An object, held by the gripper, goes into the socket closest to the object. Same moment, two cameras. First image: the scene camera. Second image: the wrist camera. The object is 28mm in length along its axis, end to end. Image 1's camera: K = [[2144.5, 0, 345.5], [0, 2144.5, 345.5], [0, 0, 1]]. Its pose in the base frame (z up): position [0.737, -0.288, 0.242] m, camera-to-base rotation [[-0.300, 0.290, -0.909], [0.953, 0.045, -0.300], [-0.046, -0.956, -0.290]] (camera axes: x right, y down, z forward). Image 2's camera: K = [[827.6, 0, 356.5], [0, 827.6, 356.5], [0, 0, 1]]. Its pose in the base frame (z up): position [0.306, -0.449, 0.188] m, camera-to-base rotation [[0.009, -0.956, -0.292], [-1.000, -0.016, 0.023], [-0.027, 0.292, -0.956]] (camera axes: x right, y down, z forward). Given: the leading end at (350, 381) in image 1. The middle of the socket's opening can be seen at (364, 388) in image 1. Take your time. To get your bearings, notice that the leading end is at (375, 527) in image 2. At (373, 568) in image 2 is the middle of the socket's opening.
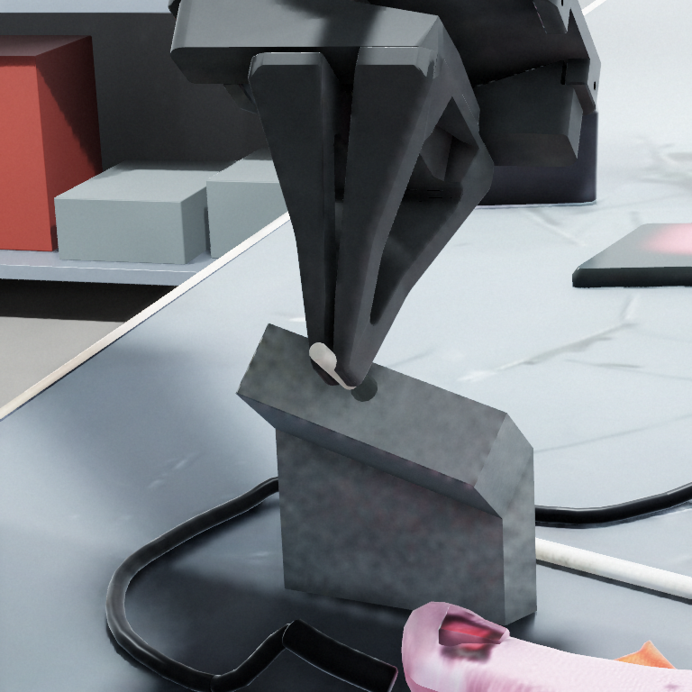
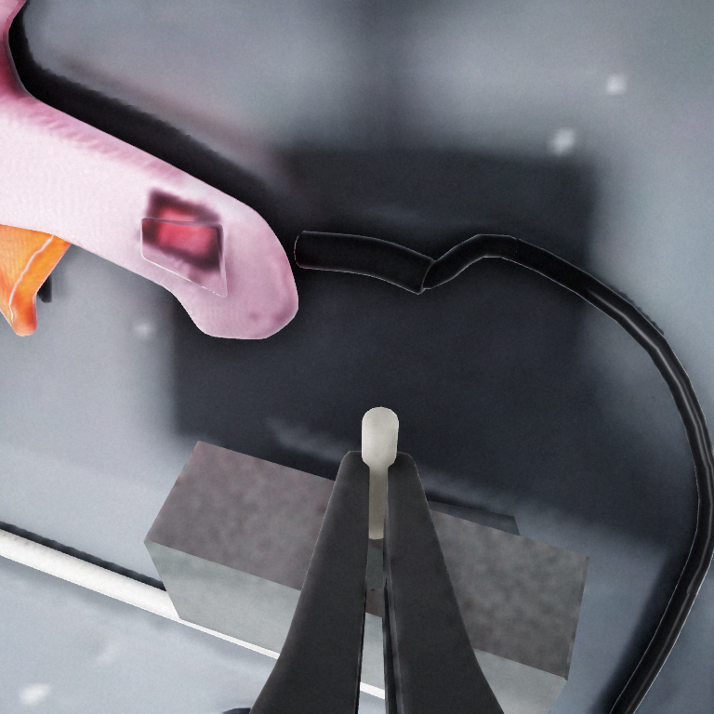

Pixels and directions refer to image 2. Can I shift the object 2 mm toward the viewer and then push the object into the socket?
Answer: Yes. It's already straight, so go ahead.
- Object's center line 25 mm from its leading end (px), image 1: (321, 354)
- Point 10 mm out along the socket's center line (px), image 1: (353, 377)
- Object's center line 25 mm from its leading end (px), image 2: (379, 433)
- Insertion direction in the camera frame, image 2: [0.01, 0.62, 0.78]
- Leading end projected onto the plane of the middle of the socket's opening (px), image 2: (374, 559)
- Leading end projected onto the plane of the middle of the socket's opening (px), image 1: (362, 394)
